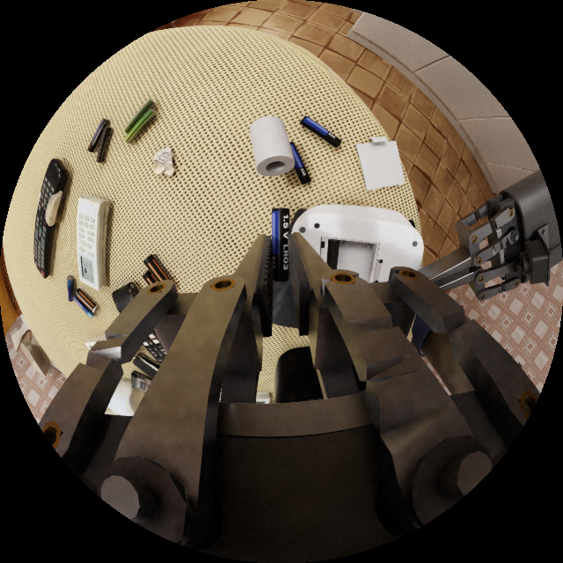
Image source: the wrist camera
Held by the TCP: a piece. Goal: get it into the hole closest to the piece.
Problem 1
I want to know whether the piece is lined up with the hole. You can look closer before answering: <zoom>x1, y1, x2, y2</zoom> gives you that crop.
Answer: <zoom>220, 90, 390, 260</zoom>
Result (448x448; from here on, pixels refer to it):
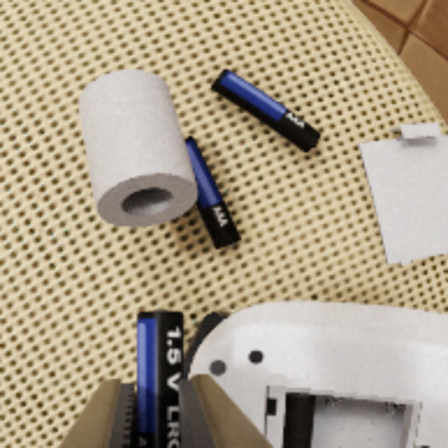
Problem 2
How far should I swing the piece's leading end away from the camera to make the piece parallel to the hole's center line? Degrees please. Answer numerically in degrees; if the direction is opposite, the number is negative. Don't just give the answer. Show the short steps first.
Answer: If it were straight, the piece would be seen about 70° from end-on
It's seen about 83° from end-on
Its tail end leans 83 - 70 = 13° away from the camera, so its leading end points toward the camera
Final answer: +13
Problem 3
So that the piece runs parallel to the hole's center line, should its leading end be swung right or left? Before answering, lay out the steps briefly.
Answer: Leading end at (160, 311)
20 mm back along its center line: (160, 399)
If it were straight, that would be at (177, 396)
The difference has a component of 17.6 px left
At about 4.56 px/mm, that's 17.6 / 4.56 = 3.9 mm
Its tail end leans asin(3.9 / 20) = 11° that way, so its leading end points right
Final answer: left
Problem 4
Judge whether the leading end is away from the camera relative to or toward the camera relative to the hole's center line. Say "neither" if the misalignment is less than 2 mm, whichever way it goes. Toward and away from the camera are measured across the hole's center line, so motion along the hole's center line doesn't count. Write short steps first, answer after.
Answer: Leading end at (160, 311), hole at (147, 202)
Gap along the axis ≈ 29.5 mm
Pushed straight in, it lands at (138, 202)
Its miss has a component of 1.3 px toward the camera
Scale that way ≈ 2.12 px/mm
Offset = 1.3 / 2.12 = 0.6 mm
Final answer: neither
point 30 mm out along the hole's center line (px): (170, 311)
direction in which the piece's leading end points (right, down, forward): [0.00, -0.97, -0.26]
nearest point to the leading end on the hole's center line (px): (170, 310)
